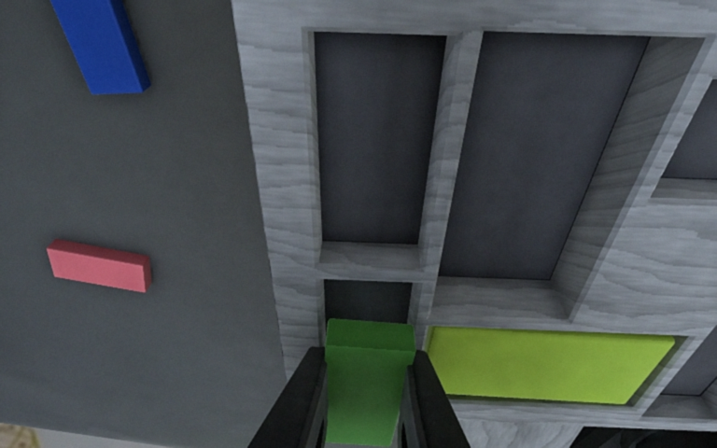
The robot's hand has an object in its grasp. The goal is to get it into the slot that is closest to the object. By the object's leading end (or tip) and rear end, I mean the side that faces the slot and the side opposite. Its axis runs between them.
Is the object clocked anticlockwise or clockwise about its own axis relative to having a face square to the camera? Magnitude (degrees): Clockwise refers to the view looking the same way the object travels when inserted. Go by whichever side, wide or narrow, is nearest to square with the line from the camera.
clockwise, 4°
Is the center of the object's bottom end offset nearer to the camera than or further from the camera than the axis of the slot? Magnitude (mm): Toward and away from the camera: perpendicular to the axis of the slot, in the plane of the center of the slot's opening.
further, 7.1 mm
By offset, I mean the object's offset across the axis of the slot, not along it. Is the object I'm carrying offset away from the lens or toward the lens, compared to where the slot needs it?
It's offset away from the lens.
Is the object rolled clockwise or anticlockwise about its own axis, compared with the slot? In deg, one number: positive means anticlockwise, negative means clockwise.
-3
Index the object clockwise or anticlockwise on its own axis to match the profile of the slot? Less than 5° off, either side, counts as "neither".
neither
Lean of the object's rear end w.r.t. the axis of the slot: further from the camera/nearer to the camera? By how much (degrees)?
0°
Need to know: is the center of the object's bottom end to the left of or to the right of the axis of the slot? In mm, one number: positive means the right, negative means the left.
-0.4
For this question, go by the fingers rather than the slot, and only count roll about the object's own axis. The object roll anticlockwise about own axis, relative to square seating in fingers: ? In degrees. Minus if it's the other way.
-2
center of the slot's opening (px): (365, 348)
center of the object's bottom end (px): (363, 375)
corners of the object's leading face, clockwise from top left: (328, 316), (414, 322), (390, 420), (323, 415)
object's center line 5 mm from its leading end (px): (362, 393)
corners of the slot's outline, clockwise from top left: (318, 280), (420, 284), (401, 400), (323, 397)
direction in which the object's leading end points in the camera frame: [0.03, -0.61, 0.79]
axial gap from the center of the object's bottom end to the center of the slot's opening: 2.7 mm
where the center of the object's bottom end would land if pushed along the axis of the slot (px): (363, 365)
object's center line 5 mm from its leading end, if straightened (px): (362, 393)
